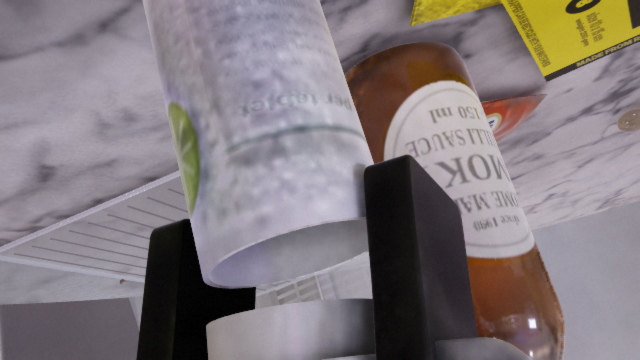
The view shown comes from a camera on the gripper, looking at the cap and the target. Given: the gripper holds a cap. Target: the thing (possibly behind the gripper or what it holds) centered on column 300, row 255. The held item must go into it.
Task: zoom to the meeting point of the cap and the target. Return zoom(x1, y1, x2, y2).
zoom(180, 30, 510, 360)
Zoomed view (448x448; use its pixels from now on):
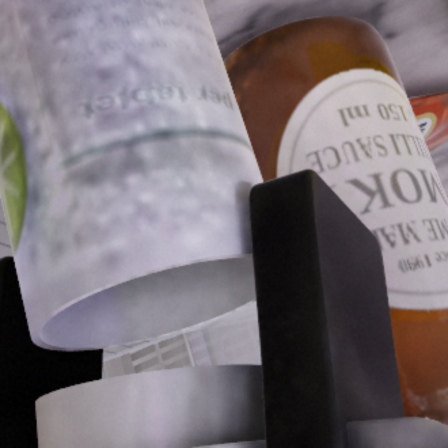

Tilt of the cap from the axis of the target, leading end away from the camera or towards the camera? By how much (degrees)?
Towards, 1°

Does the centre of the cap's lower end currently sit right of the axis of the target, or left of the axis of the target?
Left

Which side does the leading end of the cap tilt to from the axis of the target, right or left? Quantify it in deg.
Right, 8°

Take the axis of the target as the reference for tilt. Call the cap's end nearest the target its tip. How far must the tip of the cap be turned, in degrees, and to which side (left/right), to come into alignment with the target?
8 degrees, left
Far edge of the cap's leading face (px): (166, 403)
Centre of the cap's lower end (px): (160, 389)
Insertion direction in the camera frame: [-0.26, -0.90, 0.34]
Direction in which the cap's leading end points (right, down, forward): [-0.13, -0.94, 0.32]
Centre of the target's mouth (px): (163, 305)

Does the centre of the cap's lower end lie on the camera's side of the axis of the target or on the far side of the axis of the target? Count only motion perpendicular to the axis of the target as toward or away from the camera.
Far side

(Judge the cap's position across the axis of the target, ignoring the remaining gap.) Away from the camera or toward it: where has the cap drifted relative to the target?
Away from it
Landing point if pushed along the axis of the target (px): (141, 316)
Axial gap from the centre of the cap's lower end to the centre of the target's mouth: 8 mm
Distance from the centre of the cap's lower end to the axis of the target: 3 mm
